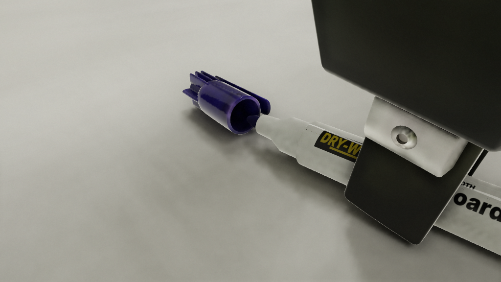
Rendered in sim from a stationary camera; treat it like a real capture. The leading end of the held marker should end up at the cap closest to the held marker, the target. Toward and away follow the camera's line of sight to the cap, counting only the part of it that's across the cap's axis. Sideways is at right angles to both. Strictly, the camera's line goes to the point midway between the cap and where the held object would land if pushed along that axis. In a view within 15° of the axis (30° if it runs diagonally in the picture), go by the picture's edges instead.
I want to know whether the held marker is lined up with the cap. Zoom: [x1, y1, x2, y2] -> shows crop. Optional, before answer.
[210, 60, 320, 170]
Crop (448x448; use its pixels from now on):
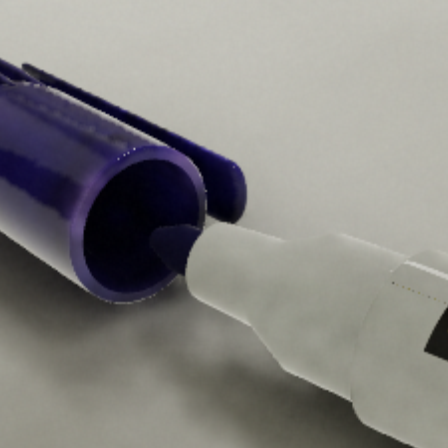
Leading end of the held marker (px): x=153, y=236
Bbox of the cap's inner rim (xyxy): [82, 158, 198, 293]
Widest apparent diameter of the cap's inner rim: 142 px
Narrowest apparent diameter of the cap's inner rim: 106 px
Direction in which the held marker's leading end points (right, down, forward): [-0.72, -0.33, 0.61]
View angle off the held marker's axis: 51°
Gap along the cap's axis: 2.3 mm
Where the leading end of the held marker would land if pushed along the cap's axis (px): x=138, y=228
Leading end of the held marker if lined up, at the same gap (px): x=156, y=235

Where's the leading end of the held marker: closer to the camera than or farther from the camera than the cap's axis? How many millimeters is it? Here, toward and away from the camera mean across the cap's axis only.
Closer, 0.3 mm

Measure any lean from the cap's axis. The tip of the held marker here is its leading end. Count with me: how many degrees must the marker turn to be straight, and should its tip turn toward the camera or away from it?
8 degrees, away from the camera.

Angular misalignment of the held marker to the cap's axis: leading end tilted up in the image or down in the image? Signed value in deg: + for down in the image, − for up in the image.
6

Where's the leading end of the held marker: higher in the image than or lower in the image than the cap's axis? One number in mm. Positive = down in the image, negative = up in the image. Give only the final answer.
0.3
